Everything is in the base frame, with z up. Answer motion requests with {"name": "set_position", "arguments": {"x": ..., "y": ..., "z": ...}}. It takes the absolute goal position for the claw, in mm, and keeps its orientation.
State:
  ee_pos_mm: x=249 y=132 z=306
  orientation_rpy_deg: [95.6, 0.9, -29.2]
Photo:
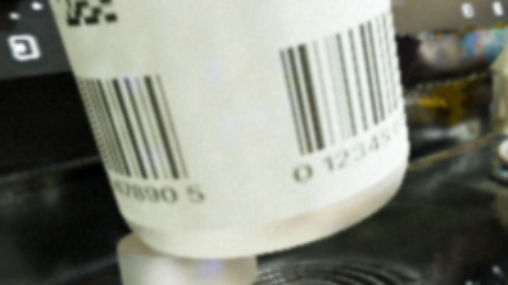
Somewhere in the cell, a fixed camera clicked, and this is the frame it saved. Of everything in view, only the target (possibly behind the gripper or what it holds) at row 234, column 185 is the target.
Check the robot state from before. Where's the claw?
x=249 y=132 z=306
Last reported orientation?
[95.6, 0.9, -29.2]
